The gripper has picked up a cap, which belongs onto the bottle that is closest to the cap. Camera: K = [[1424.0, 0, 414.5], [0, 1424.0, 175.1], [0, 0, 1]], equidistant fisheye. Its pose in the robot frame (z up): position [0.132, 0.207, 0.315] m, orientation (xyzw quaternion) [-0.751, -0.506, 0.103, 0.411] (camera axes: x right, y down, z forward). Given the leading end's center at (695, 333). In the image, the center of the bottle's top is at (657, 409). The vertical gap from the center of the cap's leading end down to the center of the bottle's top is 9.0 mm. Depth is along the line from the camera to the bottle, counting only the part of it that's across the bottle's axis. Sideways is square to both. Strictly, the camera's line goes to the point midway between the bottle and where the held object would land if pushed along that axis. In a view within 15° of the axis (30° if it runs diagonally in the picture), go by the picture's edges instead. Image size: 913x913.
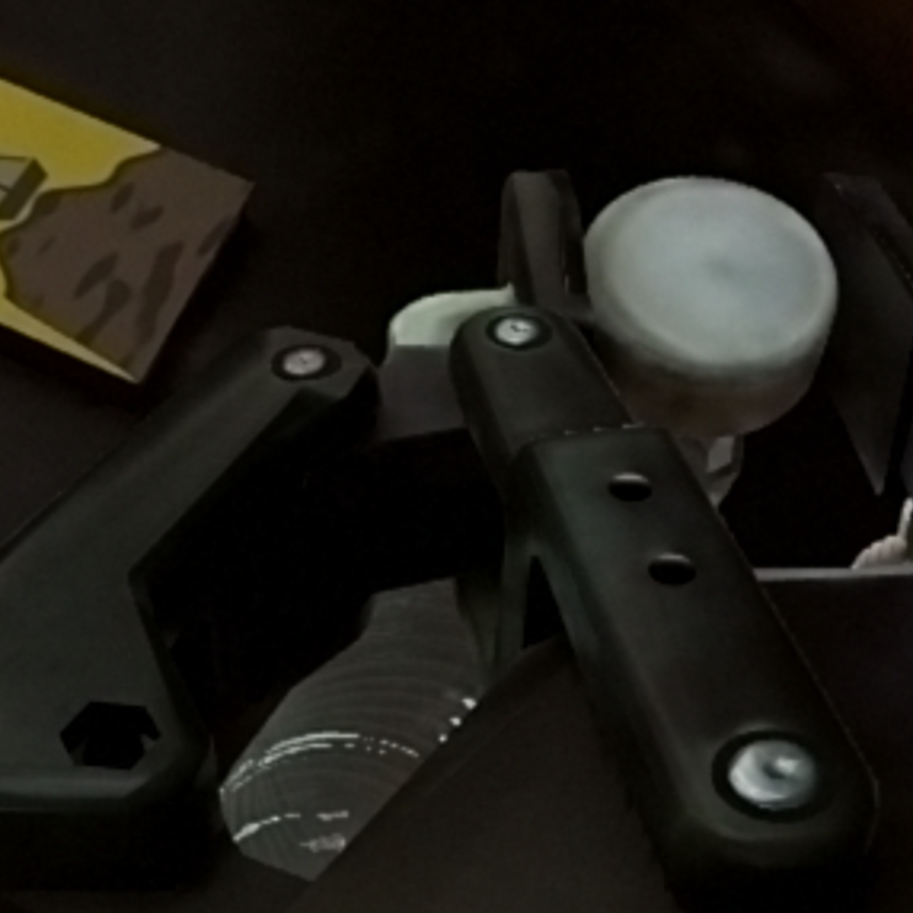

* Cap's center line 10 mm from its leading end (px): (707, 278)
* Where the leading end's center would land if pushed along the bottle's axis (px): (666, 381)
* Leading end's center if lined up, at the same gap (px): (686, 361)
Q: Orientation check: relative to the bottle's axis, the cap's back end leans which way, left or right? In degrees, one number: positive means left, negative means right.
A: 11
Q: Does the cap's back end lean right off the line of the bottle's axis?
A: No
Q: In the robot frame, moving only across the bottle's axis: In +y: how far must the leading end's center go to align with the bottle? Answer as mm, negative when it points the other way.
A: -3.8
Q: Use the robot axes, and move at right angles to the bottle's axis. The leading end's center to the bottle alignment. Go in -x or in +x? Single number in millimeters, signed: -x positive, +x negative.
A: -3.2
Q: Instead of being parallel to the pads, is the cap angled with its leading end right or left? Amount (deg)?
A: Right, 1°
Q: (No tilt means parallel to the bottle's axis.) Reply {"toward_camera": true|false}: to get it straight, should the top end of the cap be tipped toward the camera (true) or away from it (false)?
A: {"toward_camera": false}
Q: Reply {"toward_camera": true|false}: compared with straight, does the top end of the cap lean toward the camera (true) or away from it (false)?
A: {"toward_camera": true}
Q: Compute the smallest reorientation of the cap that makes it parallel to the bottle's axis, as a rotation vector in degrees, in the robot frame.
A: [-16, 3, 0]
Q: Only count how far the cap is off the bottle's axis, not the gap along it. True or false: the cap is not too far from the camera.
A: False
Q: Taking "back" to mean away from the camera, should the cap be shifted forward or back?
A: forward
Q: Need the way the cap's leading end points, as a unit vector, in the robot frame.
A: [0.05, 0.28, -0.96]
